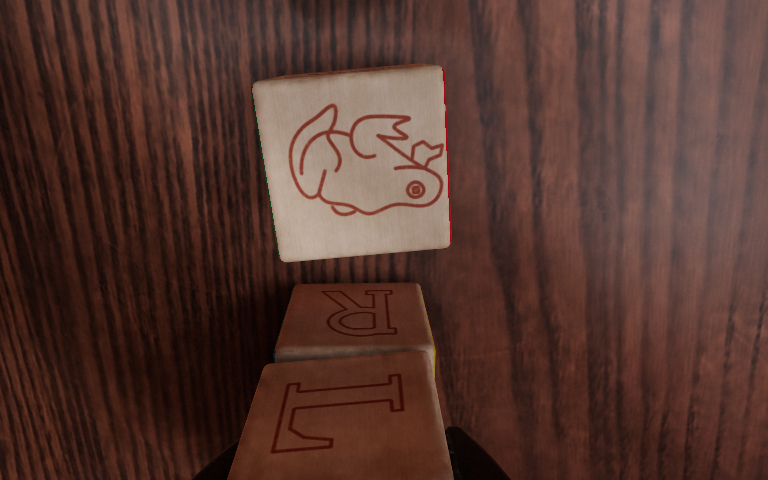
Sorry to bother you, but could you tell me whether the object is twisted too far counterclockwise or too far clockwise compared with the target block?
Counterclockwise
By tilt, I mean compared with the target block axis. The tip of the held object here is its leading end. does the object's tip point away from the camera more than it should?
no
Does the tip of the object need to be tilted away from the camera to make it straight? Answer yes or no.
yes
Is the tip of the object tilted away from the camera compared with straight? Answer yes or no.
no
